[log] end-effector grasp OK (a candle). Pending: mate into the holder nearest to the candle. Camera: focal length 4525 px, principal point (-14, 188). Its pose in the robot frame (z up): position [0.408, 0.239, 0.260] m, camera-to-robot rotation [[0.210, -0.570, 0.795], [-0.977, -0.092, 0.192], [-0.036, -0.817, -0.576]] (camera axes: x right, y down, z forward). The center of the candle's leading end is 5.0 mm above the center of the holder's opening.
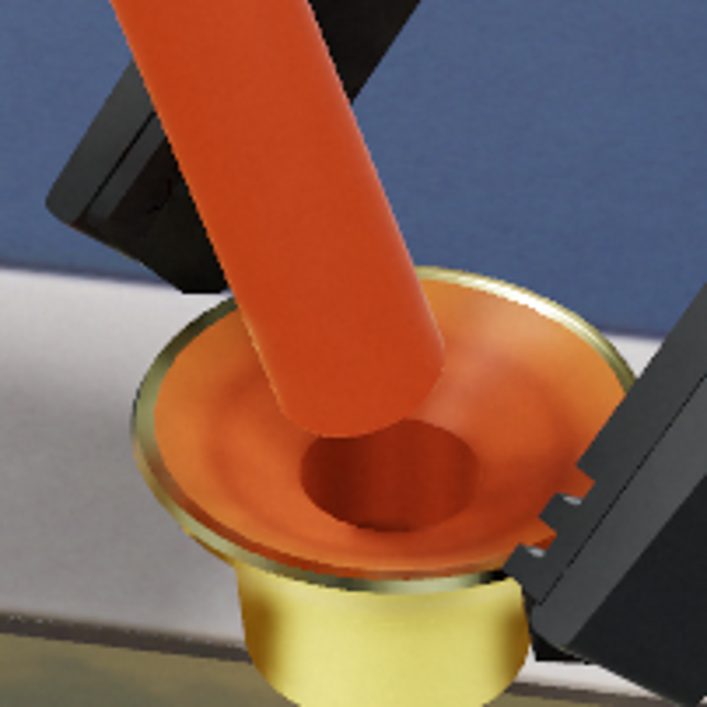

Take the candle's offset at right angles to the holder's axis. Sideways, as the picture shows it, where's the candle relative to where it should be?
Too far left
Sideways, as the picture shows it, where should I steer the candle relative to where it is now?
Further right
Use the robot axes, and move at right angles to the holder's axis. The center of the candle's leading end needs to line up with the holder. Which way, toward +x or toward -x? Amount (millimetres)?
4 mm +x
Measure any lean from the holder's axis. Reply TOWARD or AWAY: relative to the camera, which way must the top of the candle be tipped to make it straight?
TOWARD
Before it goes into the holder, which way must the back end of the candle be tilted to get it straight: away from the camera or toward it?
The back end must be tilted 2° toward the camera.
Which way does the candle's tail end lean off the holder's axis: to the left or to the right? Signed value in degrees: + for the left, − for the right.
19
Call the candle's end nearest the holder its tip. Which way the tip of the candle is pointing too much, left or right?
It points too much to the right.
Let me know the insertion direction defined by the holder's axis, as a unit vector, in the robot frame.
[0.00, 0.00, -1.00]
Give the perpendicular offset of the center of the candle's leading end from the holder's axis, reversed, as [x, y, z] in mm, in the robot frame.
[3.7, -1.2, 0.0]
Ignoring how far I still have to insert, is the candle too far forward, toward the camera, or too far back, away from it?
It's too far forward.
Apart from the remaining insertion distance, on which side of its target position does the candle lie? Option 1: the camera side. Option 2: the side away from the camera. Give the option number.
1
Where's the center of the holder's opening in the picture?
(391, 415)
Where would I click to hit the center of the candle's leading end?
(367, 387)
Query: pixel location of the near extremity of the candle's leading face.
(365, 439)
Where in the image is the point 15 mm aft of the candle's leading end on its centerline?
(293, 207)
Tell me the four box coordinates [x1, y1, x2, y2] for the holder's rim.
[163, 280, 620, 561]
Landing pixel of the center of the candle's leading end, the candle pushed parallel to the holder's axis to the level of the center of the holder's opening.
(366, 446)
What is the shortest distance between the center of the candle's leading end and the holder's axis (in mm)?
4
